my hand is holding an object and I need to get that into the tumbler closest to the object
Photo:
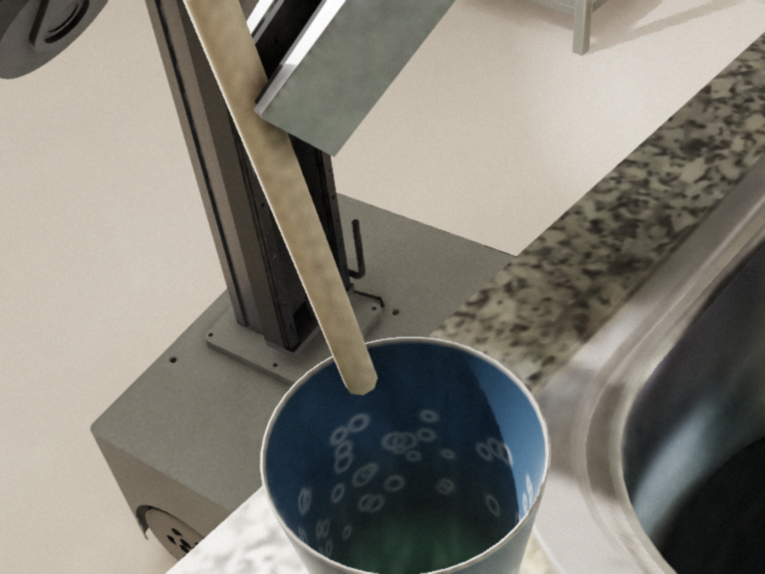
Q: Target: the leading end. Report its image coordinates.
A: (361, 381)
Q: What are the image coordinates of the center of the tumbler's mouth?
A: (403, 445)
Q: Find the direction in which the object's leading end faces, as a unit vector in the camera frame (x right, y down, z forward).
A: [0.20, 0.62, 0.76]
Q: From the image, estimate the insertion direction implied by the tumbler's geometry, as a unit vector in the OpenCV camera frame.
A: [0.08, 0.70, 0.71]
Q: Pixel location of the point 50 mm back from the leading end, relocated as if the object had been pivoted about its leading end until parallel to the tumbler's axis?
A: (343, 271)
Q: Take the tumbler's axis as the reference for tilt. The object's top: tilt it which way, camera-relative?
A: Away from the camera.
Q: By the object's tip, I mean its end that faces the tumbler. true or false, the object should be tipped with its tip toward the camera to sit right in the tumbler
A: true
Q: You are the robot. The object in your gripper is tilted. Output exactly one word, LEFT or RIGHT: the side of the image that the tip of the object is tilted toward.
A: RIGHT
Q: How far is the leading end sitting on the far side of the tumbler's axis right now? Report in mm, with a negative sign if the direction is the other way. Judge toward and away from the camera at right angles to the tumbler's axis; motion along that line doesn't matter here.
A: 23.3
